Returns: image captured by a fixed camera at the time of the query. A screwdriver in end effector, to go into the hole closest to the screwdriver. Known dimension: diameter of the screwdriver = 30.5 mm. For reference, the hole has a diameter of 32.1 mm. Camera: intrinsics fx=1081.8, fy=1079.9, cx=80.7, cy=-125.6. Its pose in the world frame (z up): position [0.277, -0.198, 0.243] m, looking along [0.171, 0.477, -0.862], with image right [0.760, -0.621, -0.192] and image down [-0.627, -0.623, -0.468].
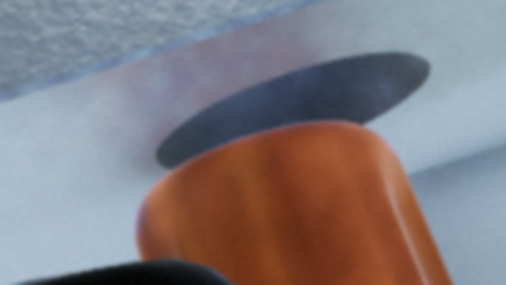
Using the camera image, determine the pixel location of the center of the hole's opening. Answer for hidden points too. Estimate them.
[293, 116]
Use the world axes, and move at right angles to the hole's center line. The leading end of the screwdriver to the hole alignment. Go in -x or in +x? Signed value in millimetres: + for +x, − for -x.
5
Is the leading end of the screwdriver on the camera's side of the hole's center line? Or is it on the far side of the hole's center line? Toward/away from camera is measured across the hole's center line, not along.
Far side
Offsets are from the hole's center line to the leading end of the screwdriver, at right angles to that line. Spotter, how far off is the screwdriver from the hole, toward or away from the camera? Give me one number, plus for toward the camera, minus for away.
-2 mm
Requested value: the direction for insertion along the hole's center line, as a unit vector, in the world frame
[0.40, 0.91, 0.00]
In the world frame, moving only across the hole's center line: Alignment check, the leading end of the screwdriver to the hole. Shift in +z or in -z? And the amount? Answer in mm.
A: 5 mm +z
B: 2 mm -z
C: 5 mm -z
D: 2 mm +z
D
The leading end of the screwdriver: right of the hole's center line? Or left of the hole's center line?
Left
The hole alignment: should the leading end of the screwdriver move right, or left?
Right
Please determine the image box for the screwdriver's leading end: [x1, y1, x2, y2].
[135, 111, 369, 209]
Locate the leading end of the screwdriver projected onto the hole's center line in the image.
[302, 141]
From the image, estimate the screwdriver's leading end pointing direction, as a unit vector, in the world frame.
[0.41, 0.91, -0.01]
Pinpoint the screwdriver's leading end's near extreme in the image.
[237, 131]
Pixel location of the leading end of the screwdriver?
[252, 163]
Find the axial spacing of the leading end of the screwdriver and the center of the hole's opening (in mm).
3 mm
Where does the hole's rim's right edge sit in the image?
[430, 69]
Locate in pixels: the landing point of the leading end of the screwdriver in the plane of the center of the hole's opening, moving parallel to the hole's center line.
[243, 138]
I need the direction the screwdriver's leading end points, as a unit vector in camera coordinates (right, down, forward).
[-0.26, -0.82, 0.52]
